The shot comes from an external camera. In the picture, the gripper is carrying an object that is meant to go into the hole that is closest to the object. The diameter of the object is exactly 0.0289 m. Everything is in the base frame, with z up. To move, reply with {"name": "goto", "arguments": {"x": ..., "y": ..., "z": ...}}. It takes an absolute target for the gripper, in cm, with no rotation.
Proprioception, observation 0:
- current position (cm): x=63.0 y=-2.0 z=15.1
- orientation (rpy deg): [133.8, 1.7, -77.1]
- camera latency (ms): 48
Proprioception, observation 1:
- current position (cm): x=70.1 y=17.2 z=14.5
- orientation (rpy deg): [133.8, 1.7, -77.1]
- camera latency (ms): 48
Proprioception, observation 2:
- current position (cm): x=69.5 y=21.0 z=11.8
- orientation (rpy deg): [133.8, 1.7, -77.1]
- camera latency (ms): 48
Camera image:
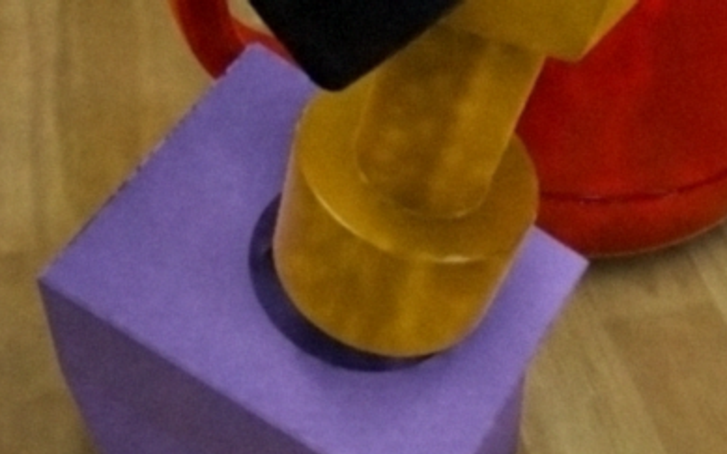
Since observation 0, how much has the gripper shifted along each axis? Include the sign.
x=6.5 y=23.0 z=-3.3

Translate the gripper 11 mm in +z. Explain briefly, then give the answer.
Now at x=69.5 y=21.0 z=11.8
Move by x=0.0 y=0.0 z=1.1
x: 69.5 + 0.0 = 69.5
y: 21.0 + 0.0 = 21.0
z: 11.8 + 1.1 = 12.9
=> {"name": "goto", "arguments": {"x": 69.5, "y": 21.0, "z": 12.9}}
